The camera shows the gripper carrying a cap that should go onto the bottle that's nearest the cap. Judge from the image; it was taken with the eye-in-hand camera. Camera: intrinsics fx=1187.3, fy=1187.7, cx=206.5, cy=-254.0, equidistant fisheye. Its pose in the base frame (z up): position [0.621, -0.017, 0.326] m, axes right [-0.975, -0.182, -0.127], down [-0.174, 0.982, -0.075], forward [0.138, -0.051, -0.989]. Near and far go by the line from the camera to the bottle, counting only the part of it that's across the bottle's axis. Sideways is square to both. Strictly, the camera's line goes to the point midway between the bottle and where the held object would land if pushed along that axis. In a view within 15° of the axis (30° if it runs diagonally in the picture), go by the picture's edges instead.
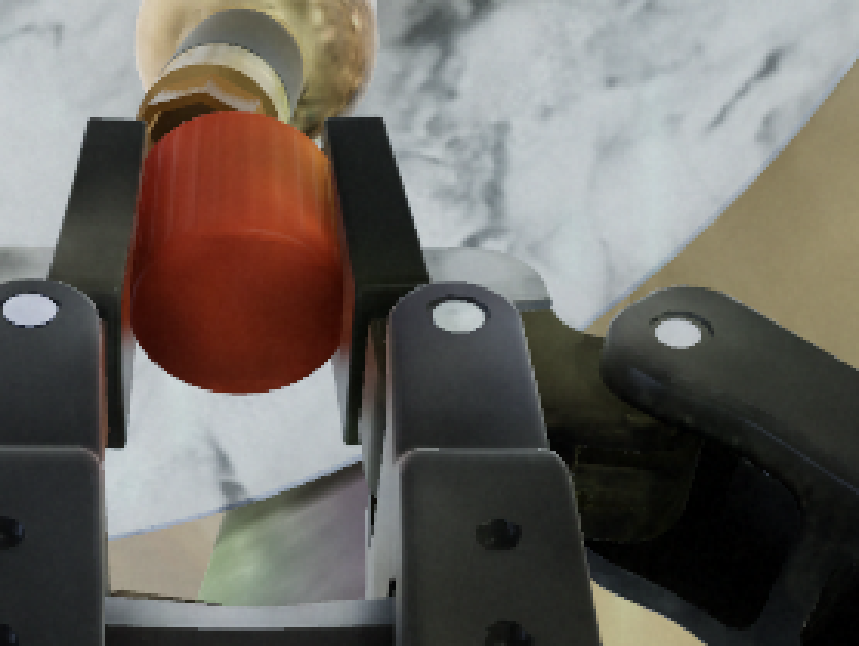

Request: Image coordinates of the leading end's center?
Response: (238, 197)
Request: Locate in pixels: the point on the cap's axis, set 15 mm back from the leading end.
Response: (237, 270)
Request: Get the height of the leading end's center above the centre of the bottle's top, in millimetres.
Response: 16.2 mm
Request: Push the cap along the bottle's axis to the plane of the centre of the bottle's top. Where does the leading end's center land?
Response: (251, 160)
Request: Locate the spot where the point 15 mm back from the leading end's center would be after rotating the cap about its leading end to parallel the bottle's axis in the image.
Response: (223, 239)
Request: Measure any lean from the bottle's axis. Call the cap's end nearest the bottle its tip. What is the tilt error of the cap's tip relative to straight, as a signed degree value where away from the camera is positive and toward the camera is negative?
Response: -11°
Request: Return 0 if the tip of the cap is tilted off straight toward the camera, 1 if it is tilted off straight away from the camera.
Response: 0
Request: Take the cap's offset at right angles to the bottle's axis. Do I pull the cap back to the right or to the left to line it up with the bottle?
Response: left
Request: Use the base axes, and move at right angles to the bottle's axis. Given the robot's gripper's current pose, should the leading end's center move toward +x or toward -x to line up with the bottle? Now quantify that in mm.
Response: +x, 6.8 mm
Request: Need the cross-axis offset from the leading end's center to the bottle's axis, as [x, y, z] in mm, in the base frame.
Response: [6.8, 1.7, 0.0]
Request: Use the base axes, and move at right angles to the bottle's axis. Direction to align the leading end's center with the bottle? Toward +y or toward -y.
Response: +y
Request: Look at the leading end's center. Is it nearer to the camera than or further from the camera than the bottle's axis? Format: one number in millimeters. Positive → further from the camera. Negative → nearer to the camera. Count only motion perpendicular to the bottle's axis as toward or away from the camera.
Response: -3.0
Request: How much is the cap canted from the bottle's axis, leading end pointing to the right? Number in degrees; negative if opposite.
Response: -10
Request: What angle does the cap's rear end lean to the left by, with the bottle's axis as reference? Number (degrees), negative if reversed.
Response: -10
